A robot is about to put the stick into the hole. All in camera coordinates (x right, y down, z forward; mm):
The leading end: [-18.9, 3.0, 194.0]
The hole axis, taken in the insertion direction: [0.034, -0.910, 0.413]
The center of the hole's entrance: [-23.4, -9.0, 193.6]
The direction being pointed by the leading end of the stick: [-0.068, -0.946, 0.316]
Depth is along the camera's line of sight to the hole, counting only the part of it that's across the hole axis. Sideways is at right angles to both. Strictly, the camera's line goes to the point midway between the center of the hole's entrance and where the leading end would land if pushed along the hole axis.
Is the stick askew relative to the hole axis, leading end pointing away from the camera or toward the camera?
Toward
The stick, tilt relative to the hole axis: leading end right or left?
Left
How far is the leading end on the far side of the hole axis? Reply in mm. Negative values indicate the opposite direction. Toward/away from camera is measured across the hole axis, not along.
4.6
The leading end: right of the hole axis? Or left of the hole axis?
Right
